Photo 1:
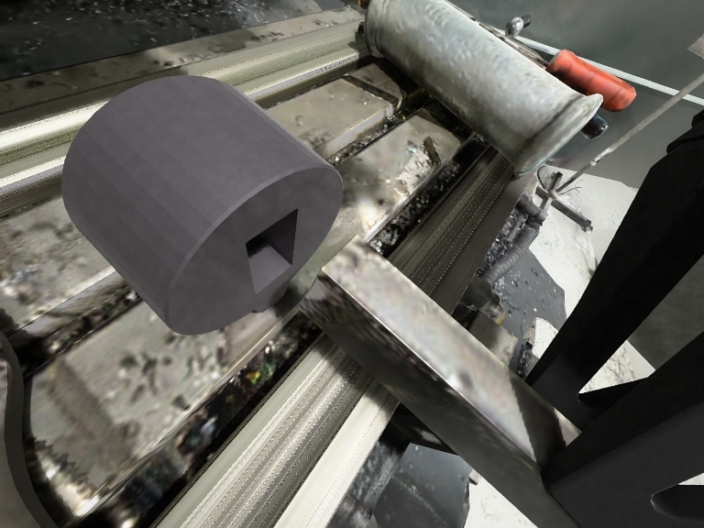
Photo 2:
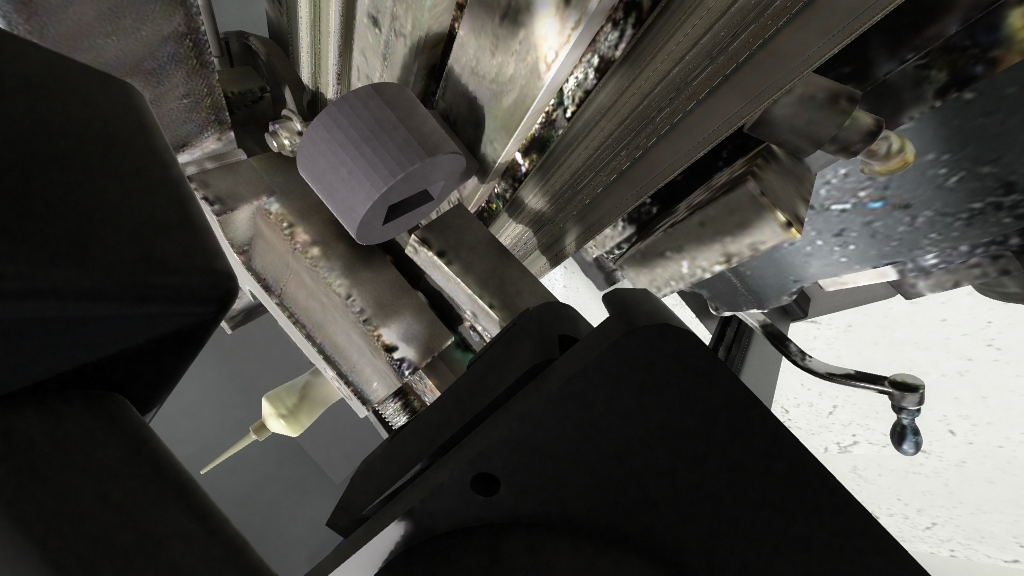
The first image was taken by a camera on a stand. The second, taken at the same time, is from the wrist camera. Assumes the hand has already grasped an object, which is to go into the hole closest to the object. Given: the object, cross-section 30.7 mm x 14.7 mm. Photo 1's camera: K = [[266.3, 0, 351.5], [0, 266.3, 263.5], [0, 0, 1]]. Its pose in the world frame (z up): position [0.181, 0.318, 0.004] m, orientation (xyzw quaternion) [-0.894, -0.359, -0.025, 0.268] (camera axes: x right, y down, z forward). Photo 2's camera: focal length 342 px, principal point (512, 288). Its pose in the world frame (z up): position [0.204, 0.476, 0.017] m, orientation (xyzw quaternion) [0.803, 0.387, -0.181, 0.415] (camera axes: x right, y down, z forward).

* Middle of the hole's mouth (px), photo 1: (274, 256)
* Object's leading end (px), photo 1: (324, 275)
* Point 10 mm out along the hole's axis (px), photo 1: (298, 279)
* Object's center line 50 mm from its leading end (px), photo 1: (458, 396)
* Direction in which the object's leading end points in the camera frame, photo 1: [-0.75, -0.67, 0.05]
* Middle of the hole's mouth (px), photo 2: (414, 202)
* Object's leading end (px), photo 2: (432, 225)
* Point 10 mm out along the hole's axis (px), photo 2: (428, 219)
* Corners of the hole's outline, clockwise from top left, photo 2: (388, 206), (446, 179), (435, 199), (381, 226)
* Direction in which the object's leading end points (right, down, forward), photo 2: [-0.71, -0.70, -0.04]
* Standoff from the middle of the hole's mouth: 15.0 mm
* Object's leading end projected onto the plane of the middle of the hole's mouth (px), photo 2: (411, 199)
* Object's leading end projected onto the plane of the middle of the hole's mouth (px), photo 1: (286, 241)
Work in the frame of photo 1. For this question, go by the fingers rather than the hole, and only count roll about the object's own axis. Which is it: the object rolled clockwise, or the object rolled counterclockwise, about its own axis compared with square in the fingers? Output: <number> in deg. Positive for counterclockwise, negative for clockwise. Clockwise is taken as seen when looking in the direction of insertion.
36
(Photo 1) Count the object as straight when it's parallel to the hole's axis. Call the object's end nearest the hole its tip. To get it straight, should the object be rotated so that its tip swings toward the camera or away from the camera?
Away from the camera
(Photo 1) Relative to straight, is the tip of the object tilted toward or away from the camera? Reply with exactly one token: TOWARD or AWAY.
TOWARD
